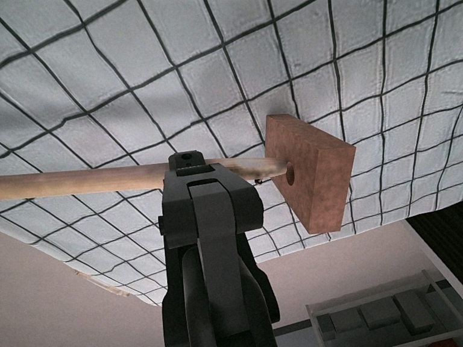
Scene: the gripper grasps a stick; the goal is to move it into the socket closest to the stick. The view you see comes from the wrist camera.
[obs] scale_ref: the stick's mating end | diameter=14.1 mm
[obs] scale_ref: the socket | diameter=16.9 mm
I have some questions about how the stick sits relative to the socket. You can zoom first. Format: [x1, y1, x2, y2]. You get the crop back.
[230, 120, 330, 220]
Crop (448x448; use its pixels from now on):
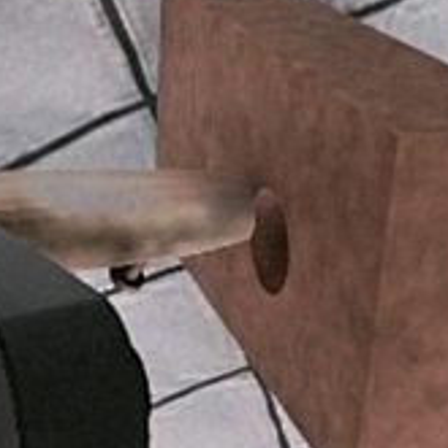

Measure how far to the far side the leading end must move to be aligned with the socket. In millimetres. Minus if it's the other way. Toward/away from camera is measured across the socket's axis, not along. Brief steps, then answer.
Leading end at (244, 207), socket at (268, 241)
Gap along the axis ≈ 1.7 mm
Pushed straight in, it lands at (255, 206)
Its miss has a component of 10.2 px to the far side
Scale that way ≈ 2.24 px/mm
Offset = 10.2 / 2.24 = 4.6 mm
=> -4.6

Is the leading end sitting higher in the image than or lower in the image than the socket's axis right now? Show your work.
Leading end at (244, 207), socket at (268, 241)
Gap along the axis ≈ 1.7 mm
Pushed straight in, it lands at (255, 206)
Its miss has a component of 35.9 px toward the top of the picture
Scale that way ≈ 6.32 px/mm
Offset = 35.9 / 6.32 = 5.7 mm
=> higher

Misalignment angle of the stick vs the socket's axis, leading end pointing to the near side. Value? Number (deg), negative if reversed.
0

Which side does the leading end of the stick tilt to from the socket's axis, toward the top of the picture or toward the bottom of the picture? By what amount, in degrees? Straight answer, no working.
0°
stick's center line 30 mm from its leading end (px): (59, 221)
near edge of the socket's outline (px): (288, 241)
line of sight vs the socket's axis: 70°
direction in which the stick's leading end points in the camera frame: [0.99, -0.08, 0.11]
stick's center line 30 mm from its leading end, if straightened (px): (59, 221)
